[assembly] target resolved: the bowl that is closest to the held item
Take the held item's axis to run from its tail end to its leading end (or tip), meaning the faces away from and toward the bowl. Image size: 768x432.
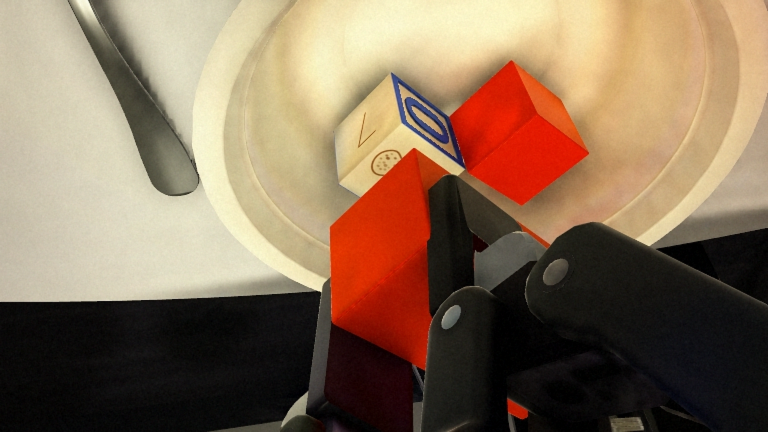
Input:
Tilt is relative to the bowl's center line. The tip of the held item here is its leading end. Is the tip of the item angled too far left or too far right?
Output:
Too far left
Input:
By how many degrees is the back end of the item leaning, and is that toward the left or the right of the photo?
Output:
2.0°, toward the right.
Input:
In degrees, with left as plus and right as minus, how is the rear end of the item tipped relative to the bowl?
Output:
-2.0°
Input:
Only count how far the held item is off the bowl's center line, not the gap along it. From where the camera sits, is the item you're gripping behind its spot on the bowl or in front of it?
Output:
In front
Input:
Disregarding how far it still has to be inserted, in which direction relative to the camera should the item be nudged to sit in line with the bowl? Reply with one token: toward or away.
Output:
away
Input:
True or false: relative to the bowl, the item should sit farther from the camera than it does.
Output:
True
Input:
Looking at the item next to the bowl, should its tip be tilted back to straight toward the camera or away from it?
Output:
Its tip should be tilted back toward the camera.
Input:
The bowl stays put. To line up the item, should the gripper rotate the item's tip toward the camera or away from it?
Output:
Rotate the tip 8.3° toward the camera.
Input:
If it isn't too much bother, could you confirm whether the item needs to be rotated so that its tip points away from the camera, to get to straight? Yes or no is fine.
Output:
No
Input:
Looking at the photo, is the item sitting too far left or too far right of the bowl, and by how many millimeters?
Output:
Too far left, 9.3 mm
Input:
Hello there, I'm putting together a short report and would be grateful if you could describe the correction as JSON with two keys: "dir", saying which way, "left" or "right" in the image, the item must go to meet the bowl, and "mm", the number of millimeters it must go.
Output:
{"dir": "right", "mm": 9.3}
